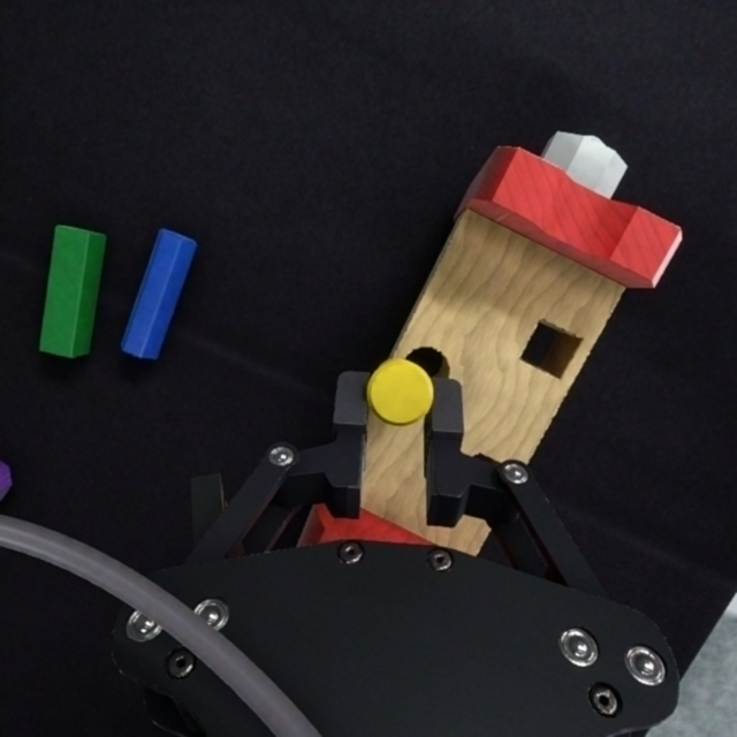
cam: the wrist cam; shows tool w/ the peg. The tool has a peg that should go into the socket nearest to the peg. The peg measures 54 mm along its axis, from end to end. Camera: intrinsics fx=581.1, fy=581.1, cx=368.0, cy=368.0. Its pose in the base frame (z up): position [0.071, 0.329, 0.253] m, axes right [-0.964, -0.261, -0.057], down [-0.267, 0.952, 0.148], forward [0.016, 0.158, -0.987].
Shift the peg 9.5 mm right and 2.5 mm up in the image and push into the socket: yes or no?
No. Swing the peg's rear end 6.9 deg down in the image, pivoting on its leading end. Then make that move, and slide it straight in.
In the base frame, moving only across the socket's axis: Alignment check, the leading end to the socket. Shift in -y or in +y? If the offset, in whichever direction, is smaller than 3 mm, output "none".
-y
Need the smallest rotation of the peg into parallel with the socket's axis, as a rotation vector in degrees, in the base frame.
[-7, -1, 0]
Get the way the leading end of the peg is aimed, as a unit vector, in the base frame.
[-0.01, 0.12, -0.99]
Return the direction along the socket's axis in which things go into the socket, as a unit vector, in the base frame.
[0.00, 0.00, -1.00]
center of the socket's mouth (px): (425, 371)
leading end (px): (396, 382)
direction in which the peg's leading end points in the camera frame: [0.03, -0.03, 1.00]
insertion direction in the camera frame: [0.06, -0.15, 0.99]
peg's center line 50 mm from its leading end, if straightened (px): (395, 417)
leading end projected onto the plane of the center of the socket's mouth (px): (397, 378)
